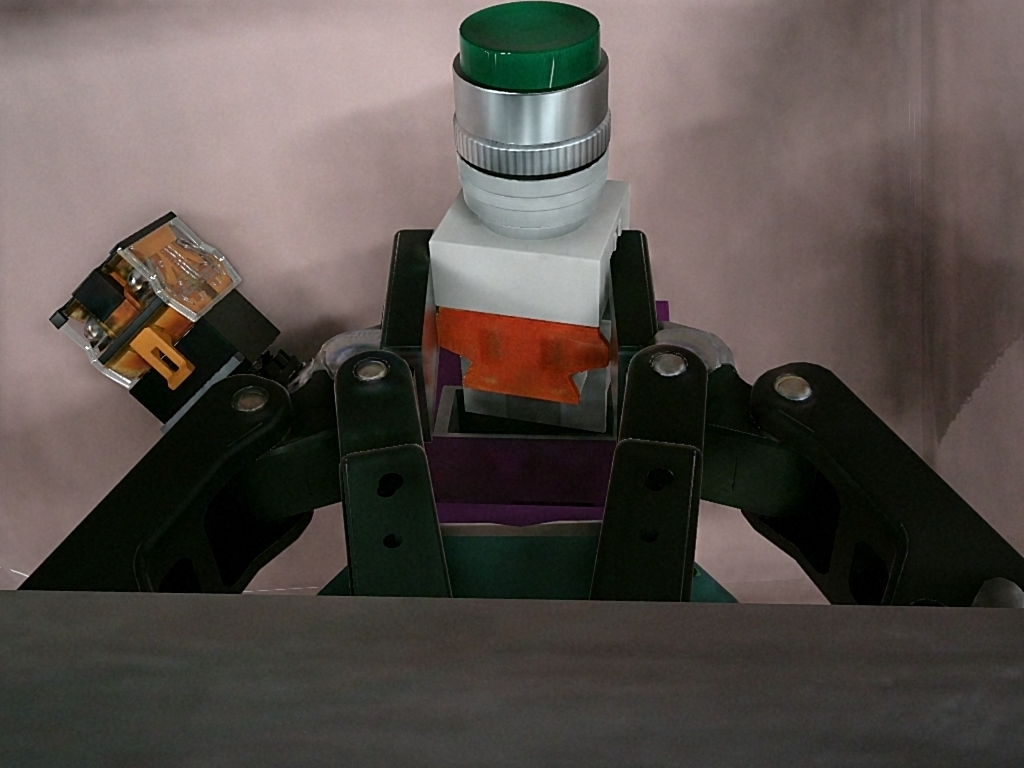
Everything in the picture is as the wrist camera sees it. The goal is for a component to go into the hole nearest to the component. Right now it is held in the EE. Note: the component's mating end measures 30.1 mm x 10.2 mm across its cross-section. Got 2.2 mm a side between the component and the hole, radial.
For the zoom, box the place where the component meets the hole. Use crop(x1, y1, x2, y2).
crop(240, 0, 860, 620)
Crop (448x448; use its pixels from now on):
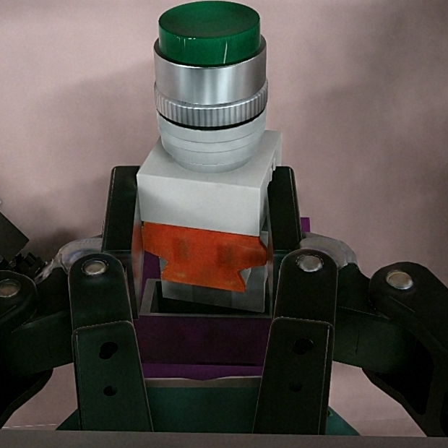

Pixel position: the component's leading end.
[216, 294]

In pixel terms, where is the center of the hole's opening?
[211, 297]

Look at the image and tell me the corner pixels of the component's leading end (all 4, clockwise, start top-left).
[172, 276], [270, 290], [263, 313], [162, 297]

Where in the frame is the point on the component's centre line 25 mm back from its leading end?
[214, 224]

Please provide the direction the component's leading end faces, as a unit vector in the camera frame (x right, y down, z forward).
[0.04, 0.77, 0.63]

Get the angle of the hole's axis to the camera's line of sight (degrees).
51

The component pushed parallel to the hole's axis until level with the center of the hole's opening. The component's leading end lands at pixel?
[216, 297]

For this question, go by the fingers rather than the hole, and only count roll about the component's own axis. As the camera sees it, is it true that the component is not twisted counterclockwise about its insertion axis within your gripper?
Yes

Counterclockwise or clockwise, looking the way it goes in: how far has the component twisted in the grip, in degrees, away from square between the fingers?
clockwise, 15 degrees

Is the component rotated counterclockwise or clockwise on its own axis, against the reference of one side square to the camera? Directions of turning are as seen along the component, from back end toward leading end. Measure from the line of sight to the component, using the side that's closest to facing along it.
Clockwise

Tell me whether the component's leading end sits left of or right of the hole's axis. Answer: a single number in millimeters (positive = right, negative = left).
2

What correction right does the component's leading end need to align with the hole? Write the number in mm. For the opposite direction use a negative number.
-2

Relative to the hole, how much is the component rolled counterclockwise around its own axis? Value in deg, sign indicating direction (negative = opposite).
-11

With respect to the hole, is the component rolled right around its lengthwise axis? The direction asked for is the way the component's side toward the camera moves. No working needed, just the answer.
No

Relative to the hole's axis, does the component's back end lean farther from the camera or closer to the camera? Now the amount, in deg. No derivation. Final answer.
1 degree closer
